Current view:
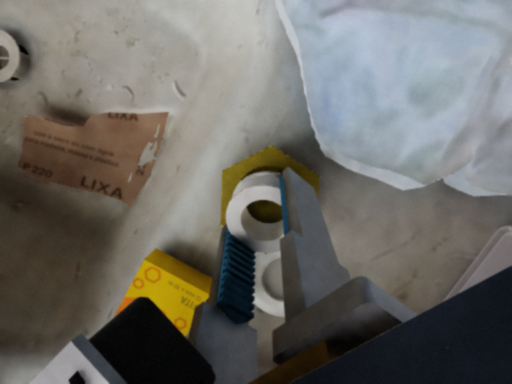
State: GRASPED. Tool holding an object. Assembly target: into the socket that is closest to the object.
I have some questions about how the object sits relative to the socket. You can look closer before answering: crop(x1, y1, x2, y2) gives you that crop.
crop(220, 130, 340, 250)
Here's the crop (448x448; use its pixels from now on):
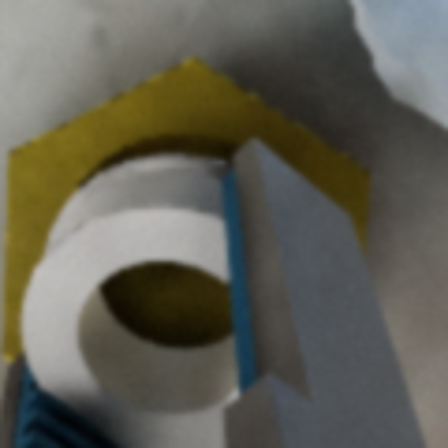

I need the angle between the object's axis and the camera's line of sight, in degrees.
30 deg

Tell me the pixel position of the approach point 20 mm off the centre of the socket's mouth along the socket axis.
(183, 291)

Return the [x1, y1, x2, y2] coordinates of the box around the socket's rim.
[52, 134, 315, 393]

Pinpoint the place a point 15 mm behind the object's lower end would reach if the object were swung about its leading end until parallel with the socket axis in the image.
(178, 300)

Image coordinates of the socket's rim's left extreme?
(51, 264)

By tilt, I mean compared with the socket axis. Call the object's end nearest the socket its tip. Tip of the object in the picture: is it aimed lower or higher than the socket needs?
higher

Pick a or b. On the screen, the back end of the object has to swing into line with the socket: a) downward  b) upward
b

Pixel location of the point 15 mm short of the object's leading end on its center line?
(167, 338)

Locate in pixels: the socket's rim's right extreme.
(316, 266)

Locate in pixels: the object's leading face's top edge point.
(174, 153)

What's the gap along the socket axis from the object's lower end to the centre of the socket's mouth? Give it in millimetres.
Hard to tell from nearly end-on: probably 0 to 17 mm. A side view would help.

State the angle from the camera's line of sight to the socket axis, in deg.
9 deg

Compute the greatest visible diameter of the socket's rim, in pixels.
264 px

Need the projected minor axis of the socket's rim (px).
258 px

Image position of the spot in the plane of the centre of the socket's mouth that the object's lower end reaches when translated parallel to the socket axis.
(179, 266)

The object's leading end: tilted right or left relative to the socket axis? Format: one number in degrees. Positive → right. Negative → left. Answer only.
+5

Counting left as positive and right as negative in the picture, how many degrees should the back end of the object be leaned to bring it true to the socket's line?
-5°

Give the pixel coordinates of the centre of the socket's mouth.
(183, 265)

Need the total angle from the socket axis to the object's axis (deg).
20 deg
